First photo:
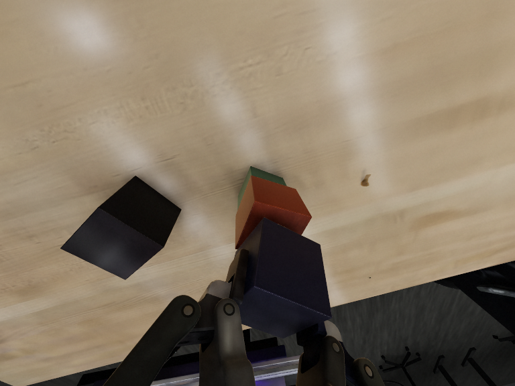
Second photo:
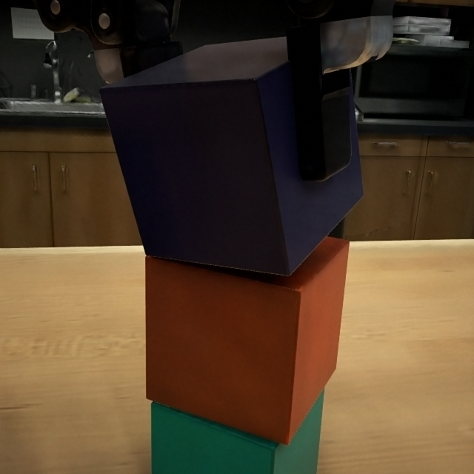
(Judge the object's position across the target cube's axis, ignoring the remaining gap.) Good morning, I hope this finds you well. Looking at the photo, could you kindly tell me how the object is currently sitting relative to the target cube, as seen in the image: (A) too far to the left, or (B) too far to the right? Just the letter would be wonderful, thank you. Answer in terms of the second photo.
B

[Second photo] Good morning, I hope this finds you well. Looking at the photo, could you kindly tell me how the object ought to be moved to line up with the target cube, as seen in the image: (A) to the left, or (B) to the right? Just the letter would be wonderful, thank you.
A

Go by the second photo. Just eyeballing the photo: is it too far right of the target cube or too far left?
It's too far right.

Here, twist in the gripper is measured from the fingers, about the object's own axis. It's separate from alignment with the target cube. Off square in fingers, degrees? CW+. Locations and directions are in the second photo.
+2°

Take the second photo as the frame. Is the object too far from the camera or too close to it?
Too close to the camera, by 6.9 mm.

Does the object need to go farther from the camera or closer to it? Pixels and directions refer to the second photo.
Farther from the camera, by 6.9 mm.

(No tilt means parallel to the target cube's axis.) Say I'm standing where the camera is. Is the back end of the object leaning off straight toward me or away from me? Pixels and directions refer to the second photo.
Toward

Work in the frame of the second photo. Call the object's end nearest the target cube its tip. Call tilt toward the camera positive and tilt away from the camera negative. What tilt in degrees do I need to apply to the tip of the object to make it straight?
+8°

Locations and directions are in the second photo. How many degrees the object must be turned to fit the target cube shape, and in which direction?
8° counterclockwise

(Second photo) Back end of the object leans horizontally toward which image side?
Left

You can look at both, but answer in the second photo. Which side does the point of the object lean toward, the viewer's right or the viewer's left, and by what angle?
The viewer's right, 13°
